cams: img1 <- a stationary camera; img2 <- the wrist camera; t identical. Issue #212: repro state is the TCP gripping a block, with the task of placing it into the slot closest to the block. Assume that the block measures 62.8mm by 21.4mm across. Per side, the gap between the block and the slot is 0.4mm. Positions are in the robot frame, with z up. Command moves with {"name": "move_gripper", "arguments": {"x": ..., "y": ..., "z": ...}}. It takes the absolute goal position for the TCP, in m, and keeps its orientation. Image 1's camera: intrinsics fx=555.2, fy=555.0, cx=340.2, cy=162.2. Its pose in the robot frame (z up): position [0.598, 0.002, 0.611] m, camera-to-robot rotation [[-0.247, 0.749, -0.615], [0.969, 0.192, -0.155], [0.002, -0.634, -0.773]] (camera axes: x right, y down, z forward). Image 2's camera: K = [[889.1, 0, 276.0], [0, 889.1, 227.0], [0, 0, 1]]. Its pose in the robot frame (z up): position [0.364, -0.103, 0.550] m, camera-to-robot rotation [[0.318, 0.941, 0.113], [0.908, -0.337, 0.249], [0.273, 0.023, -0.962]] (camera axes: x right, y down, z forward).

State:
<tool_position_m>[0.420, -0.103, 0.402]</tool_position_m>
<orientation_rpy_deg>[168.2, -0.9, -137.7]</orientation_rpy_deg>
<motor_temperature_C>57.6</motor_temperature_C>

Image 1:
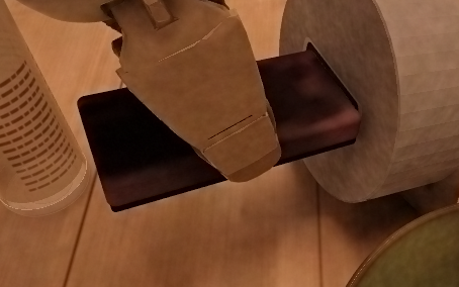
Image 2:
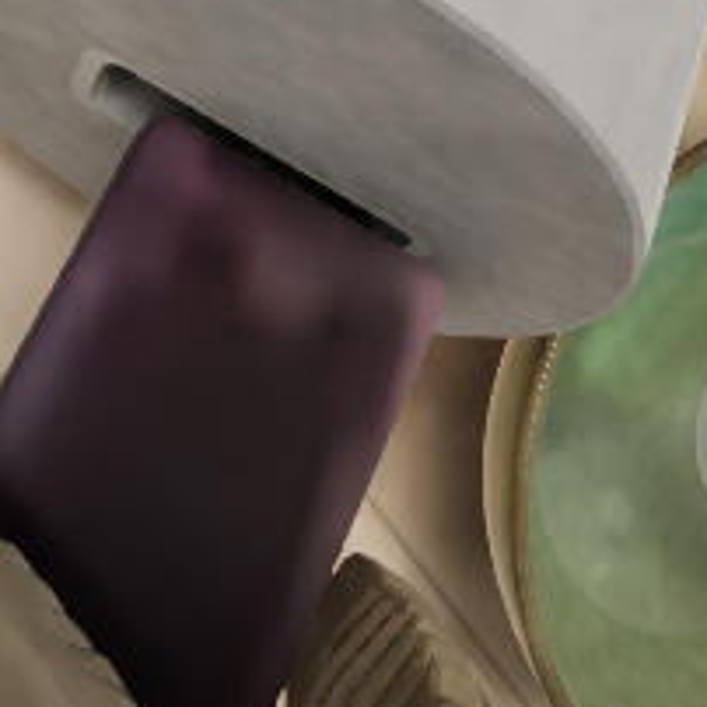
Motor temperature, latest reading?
57.6 C
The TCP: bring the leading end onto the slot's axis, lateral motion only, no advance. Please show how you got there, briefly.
Now at [0.420, -0.103, 0.402]
Move by [-0.007, -0.007, -0.002]
x: 0.420 - 0.007 = 0.413
y: -0.103 - 0.007 = -0.110
z: 0.402 - 0.002 = 0.400
Answer: {"name": "move_gripper", "arguments": {"x": 0.413, "y": -0.110, "z": 0.400}}
